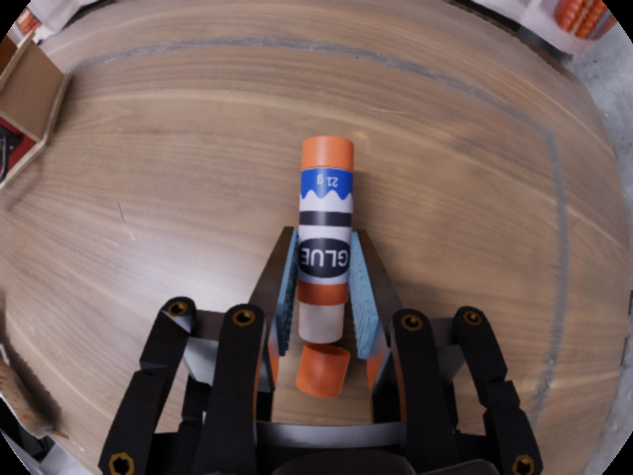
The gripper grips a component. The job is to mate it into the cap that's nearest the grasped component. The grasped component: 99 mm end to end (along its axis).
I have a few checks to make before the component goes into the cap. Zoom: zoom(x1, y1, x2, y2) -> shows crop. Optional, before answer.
zoom(200, 150, 440, 390)
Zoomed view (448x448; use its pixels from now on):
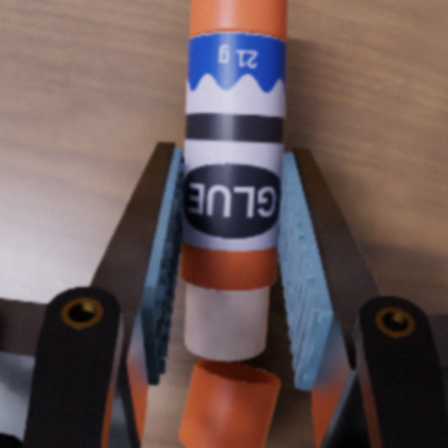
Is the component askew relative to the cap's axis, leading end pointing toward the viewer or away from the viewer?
Away
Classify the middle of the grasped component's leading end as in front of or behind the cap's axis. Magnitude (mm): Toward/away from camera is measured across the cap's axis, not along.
Can't tell exactly from this view: somewhere between 9 mm in front and 3 mm behind. I'd look again from closer, or from another side.
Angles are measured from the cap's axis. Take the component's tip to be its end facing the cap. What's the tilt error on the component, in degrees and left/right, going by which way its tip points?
9° right
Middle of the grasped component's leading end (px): (225, 343)
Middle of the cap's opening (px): (238, 371)
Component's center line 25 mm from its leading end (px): (229, 259)
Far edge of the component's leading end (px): (227, 328)
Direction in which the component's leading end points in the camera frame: [-0.04, 1.00, 0.05]
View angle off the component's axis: 66°
